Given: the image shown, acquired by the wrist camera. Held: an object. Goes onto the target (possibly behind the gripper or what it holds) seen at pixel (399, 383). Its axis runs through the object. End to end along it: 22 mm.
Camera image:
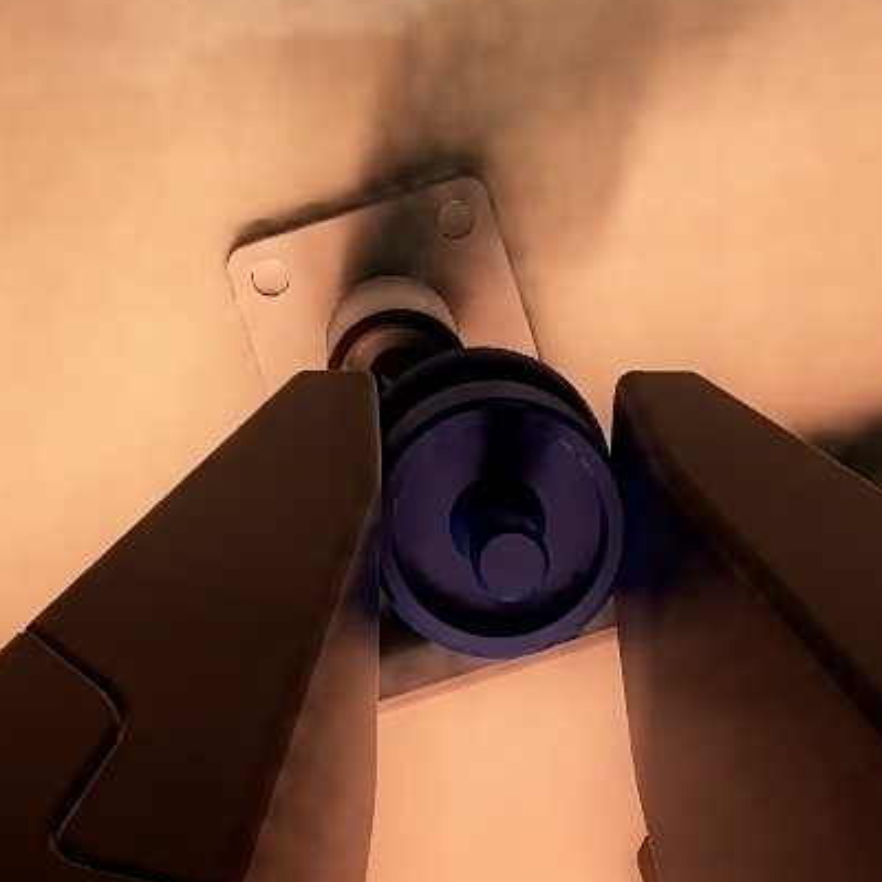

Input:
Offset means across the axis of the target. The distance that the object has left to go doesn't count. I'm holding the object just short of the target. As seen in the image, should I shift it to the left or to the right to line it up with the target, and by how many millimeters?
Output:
To the left, 4.6 mm
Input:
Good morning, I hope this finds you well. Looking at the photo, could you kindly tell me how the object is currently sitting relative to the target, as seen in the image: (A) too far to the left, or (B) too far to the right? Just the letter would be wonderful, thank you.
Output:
B
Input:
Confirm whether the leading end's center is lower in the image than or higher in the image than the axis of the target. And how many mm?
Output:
lower, 5.0 mm
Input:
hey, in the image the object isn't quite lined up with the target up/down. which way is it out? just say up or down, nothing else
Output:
down
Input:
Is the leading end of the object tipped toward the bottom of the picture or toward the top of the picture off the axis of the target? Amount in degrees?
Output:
down, 1°
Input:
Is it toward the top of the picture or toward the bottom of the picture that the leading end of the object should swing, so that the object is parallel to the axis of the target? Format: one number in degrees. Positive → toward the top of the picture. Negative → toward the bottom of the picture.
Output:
1
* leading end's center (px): (479, 471)
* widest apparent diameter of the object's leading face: 253 px
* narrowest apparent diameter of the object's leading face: 248 px
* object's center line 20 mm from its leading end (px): (508, 555)
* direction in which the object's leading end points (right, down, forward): [-0.04, -0.05, 1.00]
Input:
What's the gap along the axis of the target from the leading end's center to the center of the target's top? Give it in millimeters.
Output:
Unclear from nearly end-on: probably 0 to 12 mm. A look from the side would help.
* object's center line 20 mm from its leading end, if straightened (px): (509, 565)
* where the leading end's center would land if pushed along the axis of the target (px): (479, 468)
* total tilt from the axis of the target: 1°
